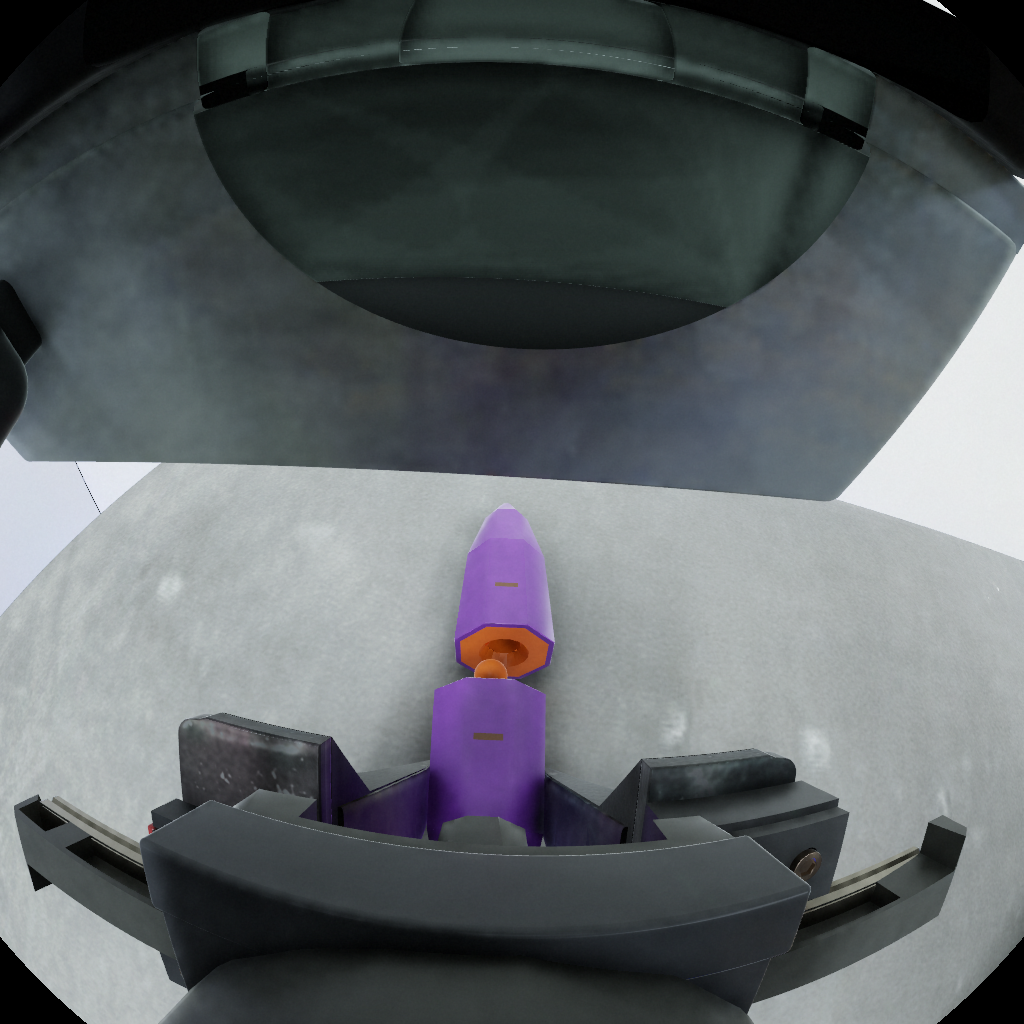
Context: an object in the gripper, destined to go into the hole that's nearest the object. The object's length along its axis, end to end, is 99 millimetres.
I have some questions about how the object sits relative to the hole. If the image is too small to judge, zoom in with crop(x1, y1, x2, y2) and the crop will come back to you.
crop(430, 600, 600, 770)
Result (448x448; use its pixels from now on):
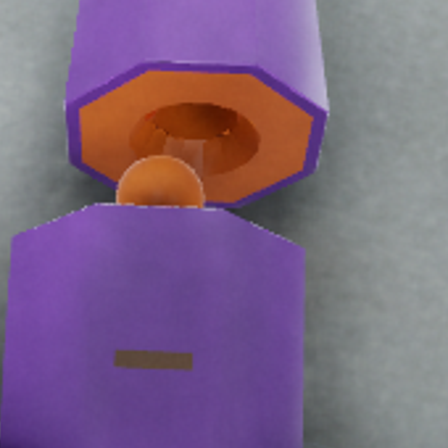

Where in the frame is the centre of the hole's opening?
(194, 140)

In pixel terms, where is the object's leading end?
(161, 160)

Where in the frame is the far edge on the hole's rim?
(193, 174)

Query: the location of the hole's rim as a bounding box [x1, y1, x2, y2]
[132, 104, 256, 173]

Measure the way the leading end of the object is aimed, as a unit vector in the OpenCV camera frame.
[0.01, -0.68, 0.74]

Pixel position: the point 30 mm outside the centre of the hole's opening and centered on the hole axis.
(191, 345)

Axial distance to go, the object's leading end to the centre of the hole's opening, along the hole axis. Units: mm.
5 mm

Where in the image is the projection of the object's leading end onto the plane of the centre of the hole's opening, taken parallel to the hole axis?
(162, 126)

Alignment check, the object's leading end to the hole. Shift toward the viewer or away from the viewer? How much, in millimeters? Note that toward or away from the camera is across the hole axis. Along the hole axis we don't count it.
Away, 3 mm

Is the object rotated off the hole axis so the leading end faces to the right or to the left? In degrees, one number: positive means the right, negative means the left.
0

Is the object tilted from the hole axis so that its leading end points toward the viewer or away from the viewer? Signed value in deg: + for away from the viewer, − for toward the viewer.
-4

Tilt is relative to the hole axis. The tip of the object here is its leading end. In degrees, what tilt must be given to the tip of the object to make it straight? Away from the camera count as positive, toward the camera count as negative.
+4°

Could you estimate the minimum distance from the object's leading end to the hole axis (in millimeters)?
5 mm
